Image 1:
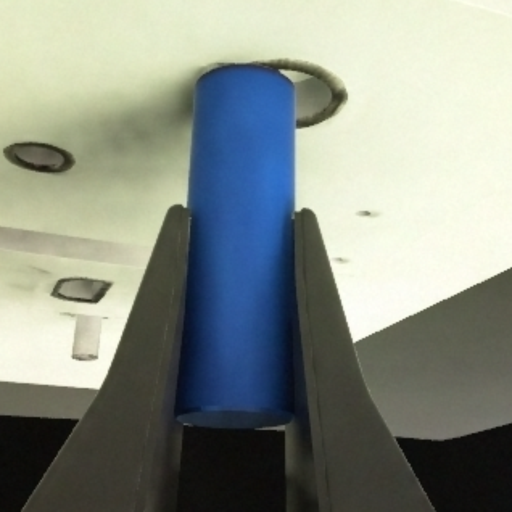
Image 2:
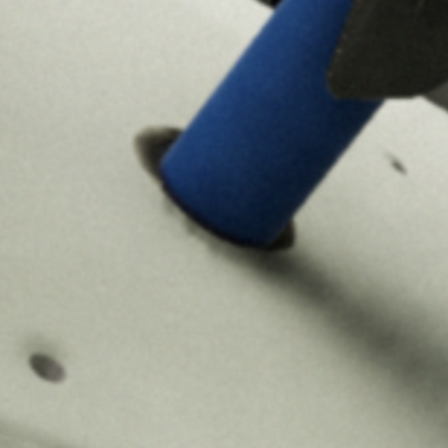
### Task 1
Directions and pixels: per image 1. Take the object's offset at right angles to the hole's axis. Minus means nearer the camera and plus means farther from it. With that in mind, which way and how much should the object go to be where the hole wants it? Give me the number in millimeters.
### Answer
+4.2 mm
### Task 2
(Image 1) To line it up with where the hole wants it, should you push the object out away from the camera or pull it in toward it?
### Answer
Push out
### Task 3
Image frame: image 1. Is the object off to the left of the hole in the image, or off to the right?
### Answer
It's off to the left.
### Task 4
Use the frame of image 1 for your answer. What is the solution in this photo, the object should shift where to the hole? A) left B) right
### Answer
B
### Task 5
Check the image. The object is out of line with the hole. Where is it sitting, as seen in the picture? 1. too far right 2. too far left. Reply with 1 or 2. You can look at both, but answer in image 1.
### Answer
2
